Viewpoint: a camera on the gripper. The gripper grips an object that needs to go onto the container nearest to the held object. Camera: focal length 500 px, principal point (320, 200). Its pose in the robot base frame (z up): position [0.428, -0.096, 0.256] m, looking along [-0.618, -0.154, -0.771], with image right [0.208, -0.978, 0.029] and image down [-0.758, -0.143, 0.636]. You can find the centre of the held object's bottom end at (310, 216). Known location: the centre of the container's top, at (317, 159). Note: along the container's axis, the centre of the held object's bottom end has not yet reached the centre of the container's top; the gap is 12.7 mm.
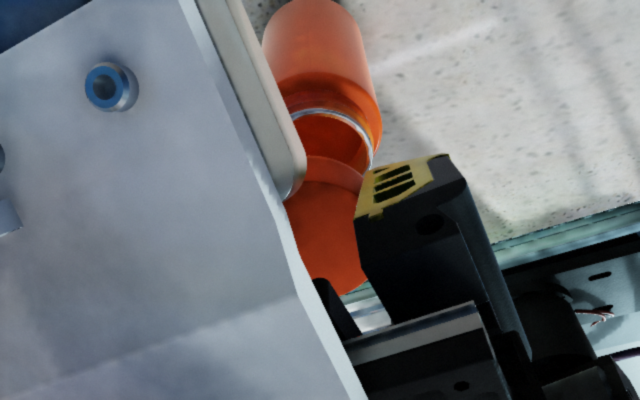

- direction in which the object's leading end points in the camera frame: [0.00, -0.52, 0.85]
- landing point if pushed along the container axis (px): (310, 194)
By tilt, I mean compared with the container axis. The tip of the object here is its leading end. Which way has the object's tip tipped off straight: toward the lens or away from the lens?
Away from the lens, by 8°.
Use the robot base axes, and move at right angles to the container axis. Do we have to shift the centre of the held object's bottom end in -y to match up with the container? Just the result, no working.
no
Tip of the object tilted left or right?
Right
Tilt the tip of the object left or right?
Left
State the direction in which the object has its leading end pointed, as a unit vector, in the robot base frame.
[-0.13, -0.06, -0.99]
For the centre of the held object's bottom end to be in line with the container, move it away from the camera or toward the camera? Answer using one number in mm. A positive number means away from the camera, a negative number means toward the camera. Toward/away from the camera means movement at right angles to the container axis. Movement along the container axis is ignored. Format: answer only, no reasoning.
-16.1
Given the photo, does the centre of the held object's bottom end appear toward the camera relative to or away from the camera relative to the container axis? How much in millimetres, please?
away, 16.1 mm
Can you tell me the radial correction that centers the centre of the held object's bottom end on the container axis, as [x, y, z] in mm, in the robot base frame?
[16.4, 0.6, 0.0]
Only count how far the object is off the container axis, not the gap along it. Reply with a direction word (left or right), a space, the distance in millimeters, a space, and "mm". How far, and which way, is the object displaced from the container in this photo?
left 3.1 mm
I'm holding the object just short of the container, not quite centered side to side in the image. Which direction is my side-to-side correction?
Rightward.
